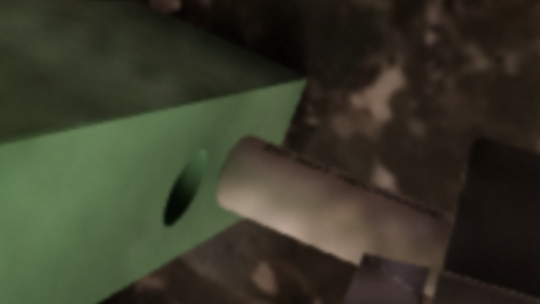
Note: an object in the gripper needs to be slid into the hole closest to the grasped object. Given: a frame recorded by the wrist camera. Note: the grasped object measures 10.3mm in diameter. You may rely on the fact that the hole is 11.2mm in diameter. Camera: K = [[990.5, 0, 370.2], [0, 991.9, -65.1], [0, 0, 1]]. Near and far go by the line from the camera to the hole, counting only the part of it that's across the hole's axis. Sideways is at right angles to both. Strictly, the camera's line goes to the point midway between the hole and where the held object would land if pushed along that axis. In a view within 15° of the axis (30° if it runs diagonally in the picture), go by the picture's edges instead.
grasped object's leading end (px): [233, 169]
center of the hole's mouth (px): [185, 188]
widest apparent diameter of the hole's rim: 85 px
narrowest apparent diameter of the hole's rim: 24 px
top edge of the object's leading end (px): [249, 134]
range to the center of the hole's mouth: 14.4 cm
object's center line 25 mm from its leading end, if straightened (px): [398, 247]
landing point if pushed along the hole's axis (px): [202, 154]
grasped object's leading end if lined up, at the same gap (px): [217, 203]
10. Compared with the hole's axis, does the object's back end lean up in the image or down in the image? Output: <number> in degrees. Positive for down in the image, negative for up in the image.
-3
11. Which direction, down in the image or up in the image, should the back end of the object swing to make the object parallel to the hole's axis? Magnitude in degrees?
down, 3°
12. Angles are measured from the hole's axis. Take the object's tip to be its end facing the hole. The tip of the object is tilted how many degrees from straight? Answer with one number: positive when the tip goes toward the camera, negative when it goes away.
-9°
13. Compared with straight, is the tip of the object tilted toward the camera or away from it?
The tip is tilted 9° away from the camera.
